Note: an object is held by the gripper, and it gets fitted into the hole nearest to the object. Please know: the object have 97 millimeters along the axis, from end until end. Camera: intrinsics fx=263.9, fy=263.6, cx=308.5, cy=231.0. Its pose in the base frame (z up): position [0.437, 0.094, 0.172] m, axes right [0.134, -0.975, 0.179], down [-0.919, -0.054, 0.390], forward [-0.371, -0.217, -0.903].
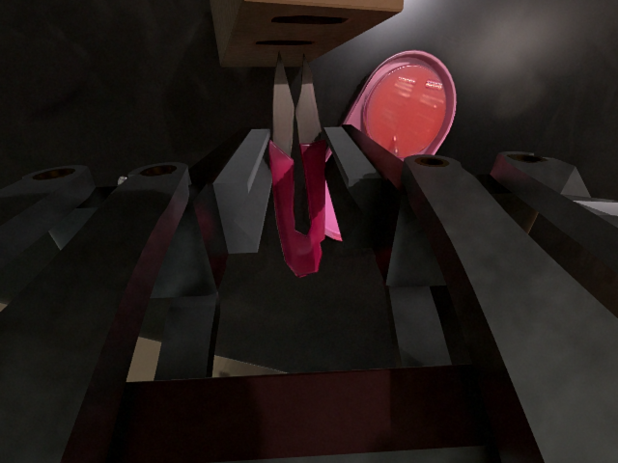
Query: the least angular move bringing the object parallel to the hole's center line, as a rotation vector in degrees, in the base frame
[0, 0, 0]
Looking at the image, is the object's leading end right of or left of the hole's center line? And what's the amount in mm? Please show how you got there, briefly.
Leading end at (291, 50), hole at (286, 42)
Gap along the axis ≈ 3.0 mm
Pushed straight in, it lands at (290, 40)
Its miss has a component of 4.8 px right
Scale that way ≈ 2.72 px/mm
Offset = 4.8 / 2.72 = 1.8 mm
Answer: 1.8 mm right
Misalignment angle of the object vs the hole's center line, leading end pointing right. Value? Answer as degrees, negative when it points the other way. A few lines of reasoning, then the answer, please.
Leading end at (291, 50)
50 mm back along its center line: (299, 184)
If it were straight, that would be at (300, 184)
The difference has a component of 0.9 px left
At about 2.25 px/mm, that's 0.9 / 2.25 = 0.4 mm
Its tail end leans asin(0.4 / 50) = 0° that way
Answer: 0
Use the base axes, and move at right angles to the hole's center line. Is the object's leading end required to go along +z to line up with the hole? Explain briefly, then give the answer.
Move right ≈ -1.7 mm, along [0.19, -0.97, 0.13]
Move farther from the camera ≈ 2.3 mm, along [0.02, -0.12, -0.99]
z: -1.7 × 0.13 + 2.3 × -0.99 = -2.5 mm
Answer: no
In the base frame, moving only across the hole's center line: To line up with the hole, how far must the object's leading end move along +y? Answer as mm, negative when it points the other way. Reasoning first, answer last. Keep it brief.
Move right ≈ -1.7 mm, along [0.19, -0.97, 0.13]
Move farther from the camera ≈ 2.3 mm, along [0.02, -0.12, -0.99]
y: -1.7 × -0.97 + 2.3 × -0.12 = 1.4 mm
Answer: 1.4
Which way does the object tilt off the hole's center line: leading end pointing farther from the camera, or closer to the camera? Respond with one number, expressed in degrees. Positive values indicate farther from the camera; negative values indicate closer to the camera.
0
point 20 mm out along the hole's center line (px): (290, 102)
